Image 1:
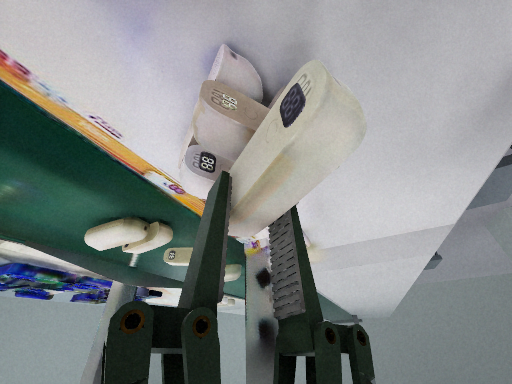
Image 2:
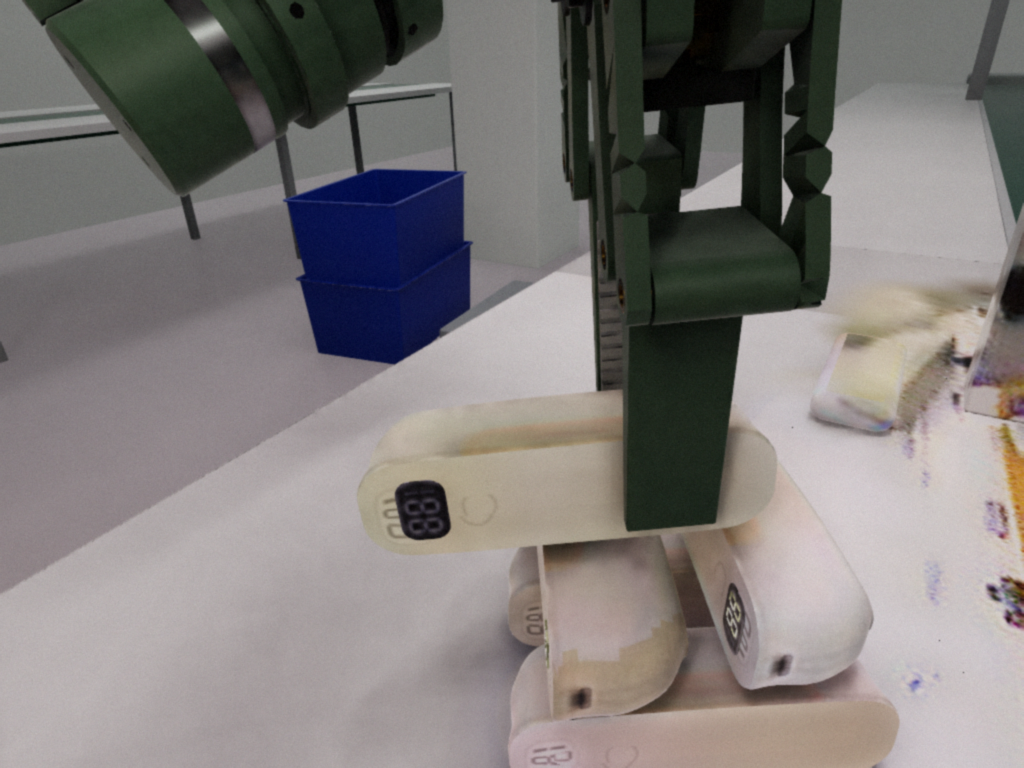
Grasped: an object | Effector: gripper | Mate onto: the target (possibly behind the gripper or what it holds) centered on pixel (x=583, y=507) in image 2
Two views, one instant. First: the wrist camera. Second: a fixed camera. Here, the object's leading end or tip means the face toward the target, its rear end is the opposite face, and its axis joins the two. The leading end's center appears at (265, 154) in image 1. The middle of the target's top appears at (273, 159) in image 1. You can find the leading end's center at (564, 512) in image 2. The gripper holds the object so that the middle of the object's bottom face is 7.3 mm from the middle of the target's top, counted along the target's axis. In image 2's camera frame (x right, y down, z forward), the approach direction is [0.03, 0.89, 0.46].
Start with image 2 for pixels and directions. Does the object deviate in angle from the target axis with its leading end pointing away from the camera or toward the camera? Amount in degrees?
away, 1 degree
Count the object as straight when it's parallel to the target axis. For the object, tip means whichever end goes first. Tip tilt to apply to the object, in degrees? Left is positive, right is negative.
+4°
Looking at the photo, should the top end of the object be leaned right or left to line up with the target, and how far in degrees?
Right, 4°
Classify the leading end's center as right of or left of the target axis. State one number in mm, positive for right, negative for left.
-5.7
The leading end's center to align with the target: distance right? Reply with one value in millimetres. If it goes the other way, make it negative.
5.7
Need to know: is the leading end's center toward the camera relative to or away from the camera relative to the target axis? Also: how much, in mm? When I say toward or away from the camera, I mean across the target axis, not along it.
toward, 12.2 mm
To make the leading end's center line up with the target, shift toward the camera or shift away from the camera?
away
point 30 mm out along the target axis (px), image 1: (278, 196)
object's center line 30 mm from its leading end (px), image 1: (271, 193)
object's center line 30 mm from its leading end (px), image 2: (558, 427)
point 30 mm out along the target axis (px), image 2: (585, 426)
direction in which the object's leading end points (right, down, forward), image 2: [0.09, 0.88, 0.46]
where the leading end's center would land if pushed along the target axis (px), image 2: (564, 531)
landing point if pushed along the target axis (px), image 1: (265, 146)
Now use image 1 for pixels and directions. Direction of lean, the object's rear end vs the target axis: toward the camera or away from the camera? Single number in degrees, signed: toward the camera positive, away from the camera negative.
3
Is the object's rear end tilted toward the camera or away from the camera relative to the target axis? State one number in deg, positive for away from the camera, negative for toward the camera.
-3
